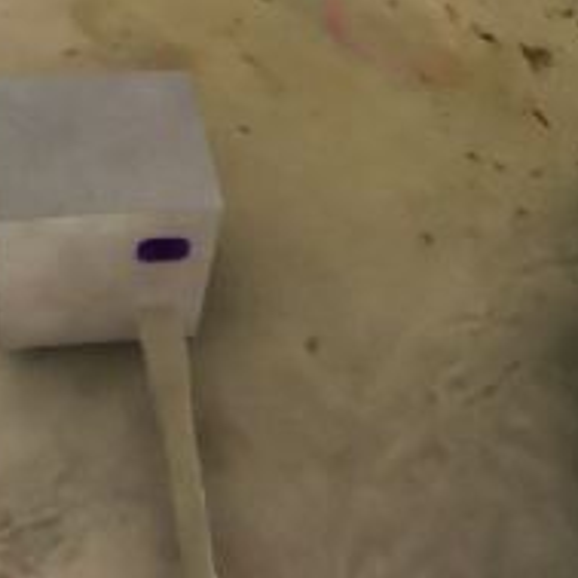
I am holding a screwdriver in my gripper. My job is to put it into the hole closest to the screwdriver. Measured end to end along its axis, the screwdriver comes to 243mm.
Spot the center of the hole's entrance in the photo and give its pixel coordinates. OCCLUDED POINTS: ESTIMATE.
[163, 249]
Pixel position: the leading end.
[157, 306]
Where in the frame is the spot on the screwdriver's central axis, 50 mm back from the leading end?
[193, 540]
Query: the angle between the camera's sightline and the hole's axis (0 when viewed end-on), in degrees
54.7 degrees
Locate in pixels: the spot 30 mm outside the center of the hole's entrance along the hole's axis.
[186, 375]
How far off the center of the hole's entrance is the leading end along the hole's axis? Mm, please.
13.4 mm
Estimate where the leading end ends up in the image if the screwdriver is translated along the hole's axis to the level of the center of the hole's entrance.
[147, 252]
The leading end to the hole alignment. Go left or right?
right
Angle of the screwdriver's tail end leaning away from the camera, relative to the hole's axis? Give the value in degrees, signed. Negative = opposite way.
0.5
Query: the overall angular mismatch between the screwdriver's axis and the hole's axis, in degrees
0.5 degrees
